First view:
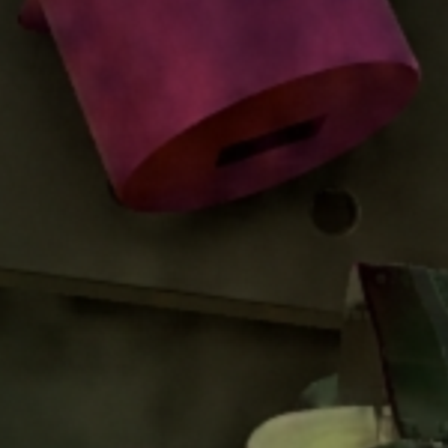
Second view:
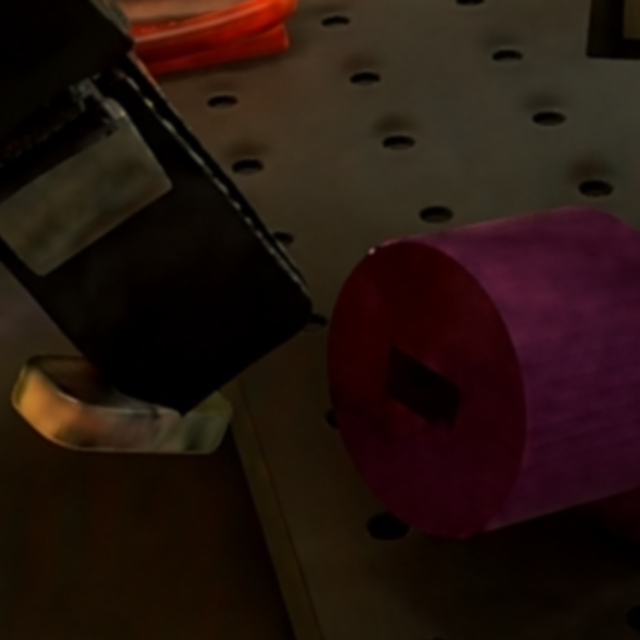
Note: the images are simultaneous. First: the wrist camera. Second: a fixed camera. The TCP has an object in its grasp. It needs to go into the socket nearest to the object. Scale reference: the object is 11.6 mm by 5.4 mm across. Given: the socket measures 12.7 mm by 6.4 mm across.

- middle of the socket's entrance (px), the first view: (271, 141)
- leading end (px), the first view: (326, 387)
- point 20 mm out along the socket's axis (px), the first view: (343, 308)
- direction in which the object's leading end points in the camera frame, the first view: [-0.44, -0.70, 0.57]
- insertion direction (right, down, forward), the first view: [-0.35, -0.87, 0.34]
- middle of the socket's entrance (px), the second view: (421, 390)
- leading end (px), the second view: (206, 408)
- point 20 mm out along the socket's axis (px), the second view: (284, 422)
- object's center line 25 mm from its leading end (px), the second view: (39, 400)
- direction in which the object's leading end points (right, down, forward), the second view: [0.74, 0.03, 0.68]
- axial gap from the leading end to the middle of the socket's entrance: 27.2 mm
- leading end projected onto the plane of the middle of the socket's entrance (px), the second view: (393, 365)
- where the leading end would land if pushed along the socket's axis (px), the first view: (227, 153)

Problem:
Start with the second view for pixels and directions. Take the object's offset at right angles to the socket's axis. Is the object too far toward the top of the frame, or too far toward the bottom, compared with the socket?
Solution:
Too far toward the top

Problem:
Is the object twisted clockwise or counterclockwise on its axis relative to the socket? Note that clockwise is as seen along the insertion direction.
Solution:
clockwise

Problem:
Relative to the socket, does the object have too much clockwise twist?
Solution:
Yes.

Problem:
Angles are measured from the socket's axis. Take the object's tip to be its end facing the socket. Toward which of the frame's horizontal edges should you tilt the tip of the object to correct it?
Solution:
Toward the top edge

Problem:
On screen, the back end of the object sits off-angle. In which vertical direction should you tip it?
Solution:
Down

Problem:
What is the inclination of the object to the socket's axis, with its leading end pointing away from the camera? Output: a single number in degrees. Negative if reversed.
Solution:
13

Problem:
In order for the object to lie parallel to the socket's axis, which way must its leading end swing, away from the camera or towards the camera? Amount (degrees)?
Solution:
towards, 13°

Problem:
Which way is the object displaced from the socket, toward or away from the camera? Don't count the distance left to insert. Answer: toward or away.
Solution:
away

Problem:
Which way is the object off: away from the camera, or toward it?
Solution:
away

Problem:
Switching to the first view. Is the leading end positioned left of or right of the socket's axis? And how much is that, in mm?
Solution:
left, 4.8 mm

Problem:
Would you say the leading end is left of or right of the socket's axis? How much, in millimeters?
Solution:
left, 4.8 mm
